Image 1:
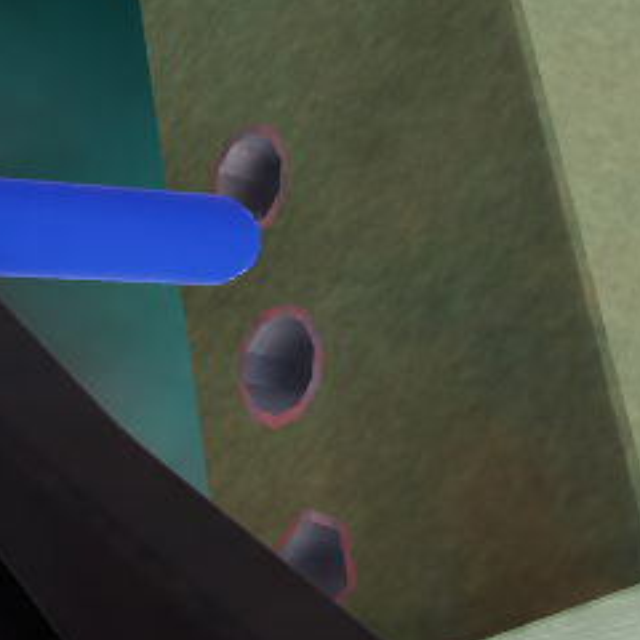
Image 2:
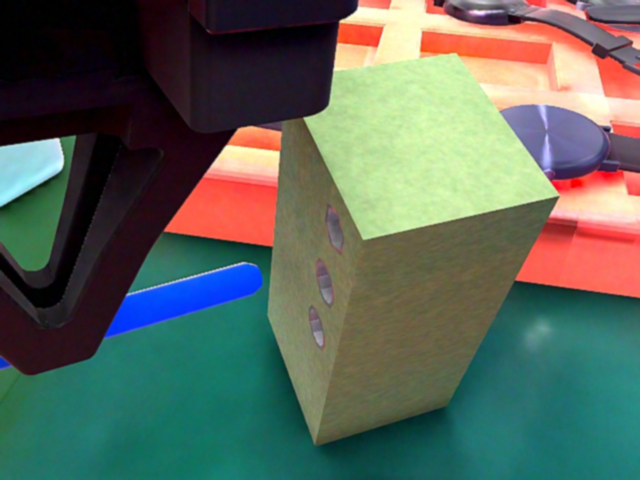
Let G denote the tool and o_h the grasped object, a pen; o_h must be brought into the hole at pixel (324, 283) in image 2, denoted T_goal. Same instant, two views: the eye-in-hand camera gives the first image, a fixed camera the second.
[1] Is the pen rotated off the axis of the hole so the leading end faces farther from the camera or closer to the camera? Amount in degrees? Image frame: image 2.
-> 8 degrees farther

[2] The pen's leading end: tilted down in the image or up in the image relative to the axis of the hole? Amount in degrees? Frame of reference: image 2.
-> 3 degrees up

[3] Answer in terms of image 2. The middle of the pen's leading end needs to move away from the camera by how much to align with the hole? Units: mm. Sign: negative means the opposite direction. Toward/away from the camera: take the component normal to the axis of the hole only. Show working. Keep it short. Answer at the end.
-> Image 2: leading end at (257, 275), hole at (324, 283)
Image 1: leading end at (241, 241), hole at (278, 364)
Let g be the gap along the axis, d the offset away from image 2's camera, and s the offset downward in image 2
s ≈ -5.2 mm
In image 2 it looks 14.9 mm out along the axis: 0.96 g + 0.28 d = 14.9
In image 1 it looks -9.8 mm across the axis (down is positive): -1.0 d - 0.08 s = -9.8
Solving: g = 12.5 mm, d = 10.2 mm
Answer: -10.2
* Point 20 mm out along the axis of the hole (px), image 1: (111, 330)
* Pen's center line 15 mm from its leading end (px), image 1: (96, 232)
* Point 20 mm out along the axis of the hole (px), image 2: (238, 303)
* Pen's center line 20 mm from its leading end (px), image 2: (175, 299)
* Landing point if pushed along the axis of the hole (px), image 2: (308, 264)
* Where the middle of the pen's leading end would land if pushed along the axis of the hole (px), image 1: (342, 266)

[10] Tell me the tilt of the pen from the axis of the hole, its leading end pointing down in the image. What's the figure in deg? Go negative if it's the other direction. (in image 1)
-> -8
